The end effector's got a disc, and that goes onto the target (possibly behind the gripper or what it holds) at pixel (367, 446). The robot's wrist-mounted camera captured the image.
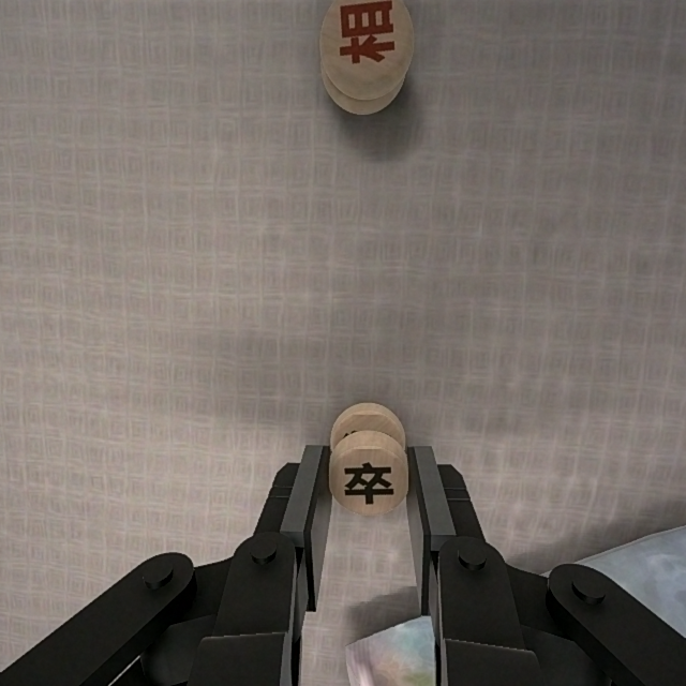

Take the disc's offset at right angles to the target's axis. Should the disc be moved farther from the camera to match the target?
No
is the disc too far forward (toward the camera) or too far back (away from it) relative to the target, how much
too far back, 3.2 mm
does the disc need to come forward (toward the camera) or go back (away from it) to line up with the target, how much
forward, 3.2 mm
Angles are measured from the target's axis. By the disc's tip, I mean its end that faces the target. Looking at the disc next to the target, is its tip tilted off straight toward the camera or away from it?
Its tip is tilted off toward the camera.
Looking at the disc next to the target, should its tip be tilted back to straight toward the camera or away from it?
Its tip should be tilted back away from the camera.
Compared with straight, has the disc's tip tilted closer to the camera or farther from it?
Closer to the camera.
